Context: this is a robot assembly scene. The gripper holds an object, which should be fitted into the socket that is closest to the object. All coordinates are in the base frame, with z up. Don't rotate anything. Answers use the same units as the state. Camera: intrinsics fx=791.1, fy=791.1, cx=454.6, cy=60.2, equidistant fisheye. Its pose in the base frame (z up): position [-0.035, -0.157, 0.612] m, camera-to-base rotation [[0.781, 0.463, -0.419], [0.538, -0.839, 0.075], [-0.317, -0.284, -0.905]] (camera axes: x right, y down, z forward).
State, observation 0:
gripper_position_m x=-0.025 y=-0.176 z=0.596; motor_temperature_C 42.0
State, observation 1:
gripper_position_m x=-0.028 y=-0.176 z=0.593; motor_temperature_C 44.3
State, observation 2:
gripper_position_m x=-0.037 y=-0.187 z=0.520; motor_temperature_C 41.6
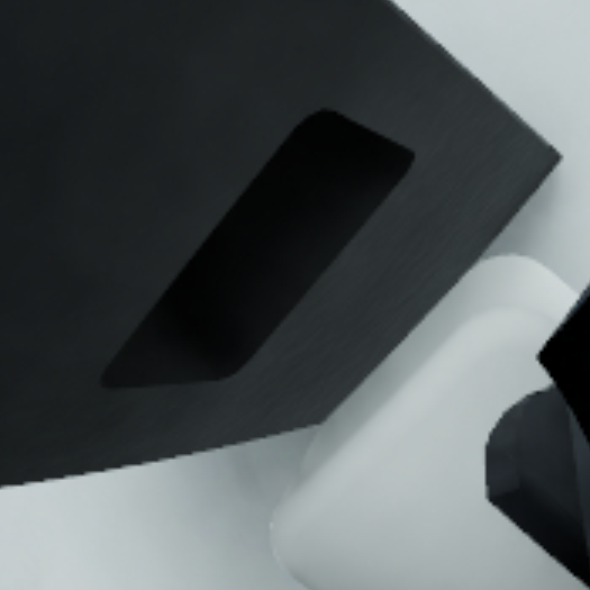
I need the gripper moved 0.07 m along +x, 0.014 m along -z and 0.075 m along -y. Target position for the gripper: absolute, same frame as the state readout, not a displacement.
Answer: x=0.033 y=-0.262 z=0.506
